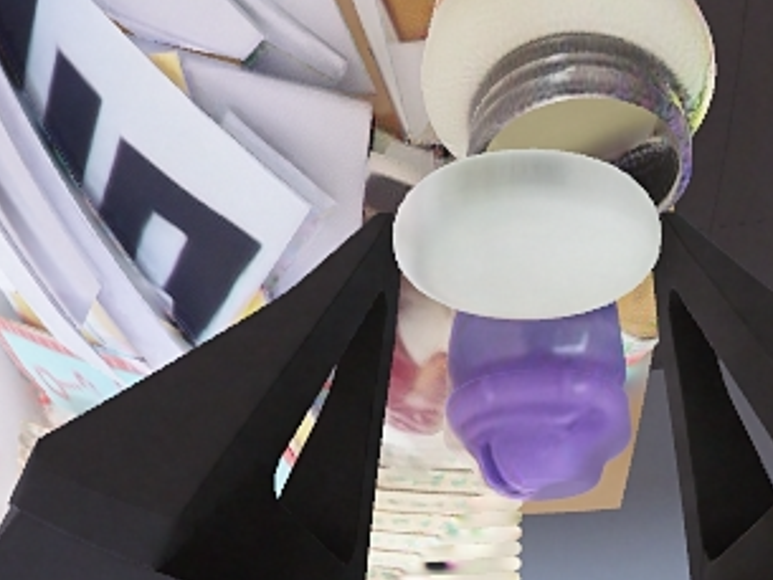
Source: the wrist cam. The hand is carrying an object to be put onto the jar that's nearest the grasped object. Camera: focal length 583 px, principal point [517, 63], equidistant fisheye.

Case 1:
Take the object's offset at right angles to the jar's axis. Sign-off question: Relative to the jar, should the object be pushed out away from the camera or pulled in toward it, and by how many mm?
Out away from the camera, 1 mm
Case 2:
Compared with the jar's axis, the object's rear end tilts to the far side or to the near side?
far side
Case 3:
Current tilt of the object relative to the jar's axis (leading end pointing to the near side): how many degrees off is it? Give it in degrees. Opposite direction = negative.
10
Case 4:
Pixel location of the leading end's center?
[526, 213]
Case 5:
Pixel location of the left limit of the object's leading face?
[413, 216]
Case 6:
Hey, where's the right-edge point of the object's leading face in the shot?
[642, 205]
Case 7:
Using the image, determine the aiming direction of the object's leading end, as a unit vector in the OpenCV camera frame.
[0.00, -0.70, 0.72]
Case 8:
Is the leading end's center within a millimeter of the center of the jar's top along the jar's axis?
no
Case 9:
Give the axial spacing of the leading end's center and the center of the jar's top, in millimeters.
10 mm
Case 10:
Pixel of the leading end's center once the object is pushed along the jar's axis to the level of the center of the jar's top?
[525, 178]
